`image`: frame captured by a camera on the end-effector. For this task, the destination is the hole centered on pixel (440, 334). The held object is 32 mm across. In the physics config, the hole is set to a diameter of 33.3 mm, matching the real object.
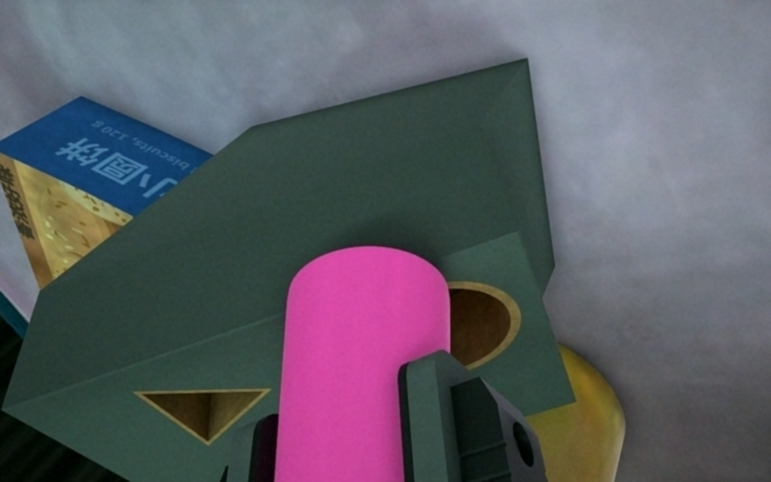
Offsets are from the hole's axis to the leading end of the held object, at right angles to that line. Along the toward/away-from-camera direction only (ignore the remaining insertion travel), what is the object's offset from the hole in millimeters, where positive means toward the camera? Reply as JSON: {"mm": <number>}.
{"mm": 24.5}
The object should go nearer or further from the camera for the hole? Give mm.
Further, 24.5 mm.
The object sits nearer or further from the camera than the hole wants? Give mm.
Nearer, 24.5 mm.
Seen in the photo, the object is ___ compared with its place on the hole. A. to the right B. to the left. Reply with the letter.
B
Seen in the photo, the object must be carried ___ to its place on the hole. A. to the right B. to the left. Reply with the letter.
A
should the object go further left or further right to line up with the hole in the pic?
further right
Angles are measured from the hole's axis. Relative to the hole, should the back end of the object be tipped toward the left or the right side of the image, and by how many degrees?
Toward the right side, 6 degrees
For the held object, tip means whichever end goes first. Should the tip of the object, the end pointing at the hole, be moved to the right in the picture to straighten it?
No
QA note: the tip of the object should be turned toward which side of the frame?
Left
